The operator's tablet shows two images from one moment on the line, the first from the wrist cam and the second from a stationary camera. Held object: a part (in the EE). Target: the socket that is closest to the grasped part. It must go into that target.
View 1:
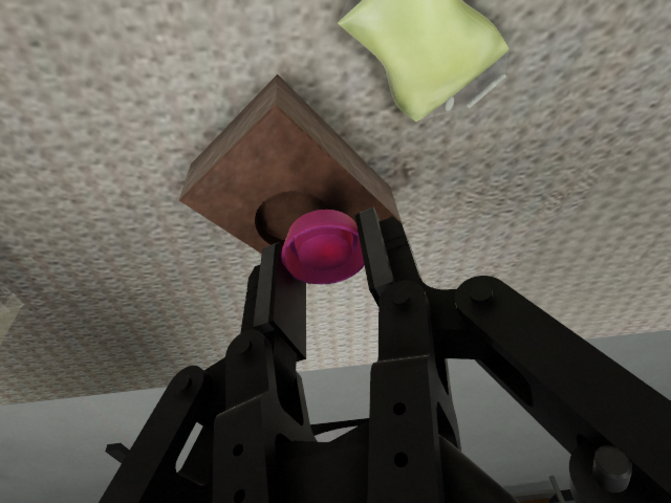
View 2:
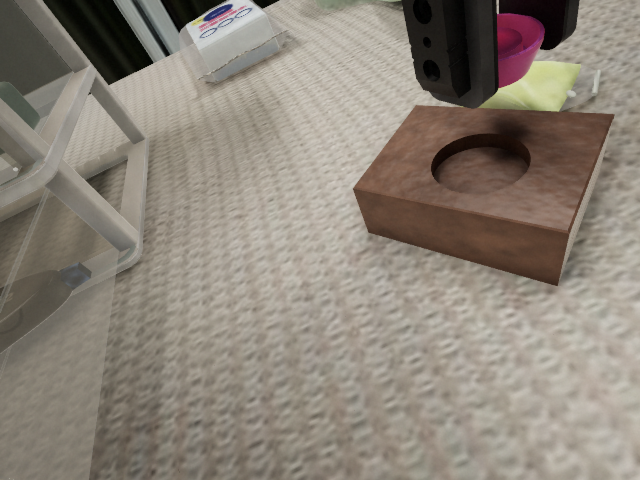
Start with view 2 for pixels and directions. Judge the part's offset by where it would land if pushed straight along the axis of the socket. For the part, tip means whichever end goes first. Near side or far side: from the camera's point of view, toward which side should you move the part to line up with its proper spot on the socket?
Near side
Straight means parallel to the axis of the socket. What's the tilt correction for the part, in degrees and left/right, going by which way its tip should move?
3.0° right
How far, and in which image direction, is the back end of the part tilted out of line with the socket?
3.0° to the right
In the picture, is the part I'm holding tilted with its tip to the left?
Yes
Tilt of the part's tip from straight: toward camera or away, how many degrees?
Away, 2.3°
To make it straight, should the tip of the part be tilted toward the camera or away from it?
The tip should be tilted 2.3° toward the camera.
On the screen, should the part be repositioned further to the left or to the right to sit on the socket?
It should be repositioned further to the left.
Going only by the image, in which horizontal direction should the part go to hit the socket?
Leftward
